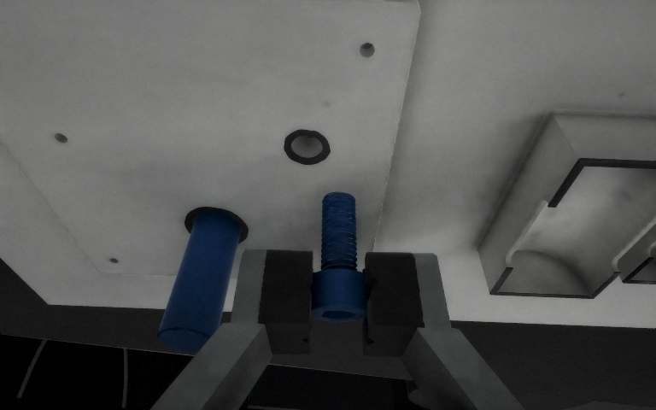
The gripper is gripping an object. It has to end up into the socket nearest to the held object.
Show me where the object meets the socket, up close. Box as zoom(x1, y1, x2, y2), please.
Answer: zoom(170, 80, 460, 370)
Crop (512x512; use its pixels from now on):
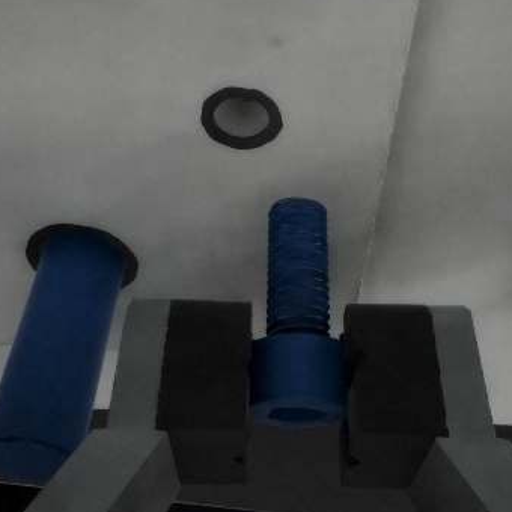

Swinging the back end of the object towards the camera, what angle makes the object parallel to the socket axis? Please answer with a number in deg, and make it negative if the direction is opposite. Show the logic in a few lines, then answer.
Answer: If it were straight, the object would be seen about 47° from end-on
It's seen about 59° from end-on
Its back end leans 59 - 47 = 12° further from the camera, so its leading end points nearer to the camera
So: 12

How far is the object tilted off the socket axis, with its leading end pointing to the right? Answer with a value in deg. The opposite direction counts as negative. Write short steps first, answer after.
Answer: Leading end at (297, 210)
20 mm back along its center line: (297, 347)
If it were straight, that would be at (296, 332)
The difference has a component of 2.6 px to the right
At about 8.13 px/mm, that's 2.6 / 8.13 = 0.3 mm
Its back end leans asin(0.3 / 20) = 1° that way, so its leading end points to the left
So: -1

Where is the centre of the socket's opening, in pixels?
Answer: (241, 119)

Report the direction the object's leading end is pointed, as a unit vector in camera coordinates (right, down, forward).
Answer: [0.02, -0.86, 0.51]

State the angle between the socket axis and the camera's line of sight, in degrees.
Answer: 40

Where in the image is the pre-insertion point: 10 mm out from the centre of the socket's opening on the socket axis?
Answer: (237, 162)

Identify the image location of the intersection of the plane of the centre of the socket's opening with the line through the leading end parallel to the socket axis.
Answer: (298, 122)

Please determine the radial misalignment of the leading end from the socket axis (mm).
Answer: 9.1
